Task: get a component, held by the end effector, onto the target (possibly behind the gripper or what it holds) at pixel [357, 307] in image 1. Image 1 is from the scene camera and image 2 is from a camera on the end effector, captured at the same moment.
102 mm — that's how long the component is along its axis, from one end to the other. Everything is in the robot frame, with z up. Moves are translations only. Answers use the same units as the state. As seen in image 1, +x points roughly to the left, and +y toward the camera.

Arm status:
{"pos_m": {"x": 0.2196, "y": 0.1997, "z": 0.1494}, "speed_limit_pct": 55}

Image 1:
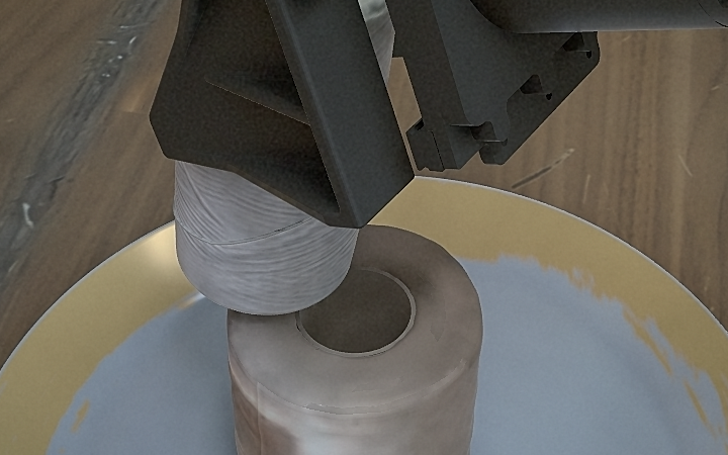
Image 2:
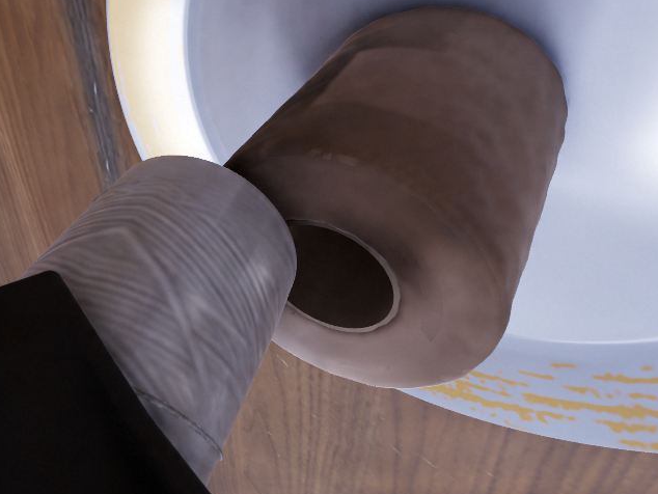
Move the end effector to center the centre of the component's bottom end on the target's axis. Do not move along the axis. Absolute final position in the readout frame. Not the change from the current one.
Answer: {"x": 0.1933, "y": 0.2139, "z": 0.1494}
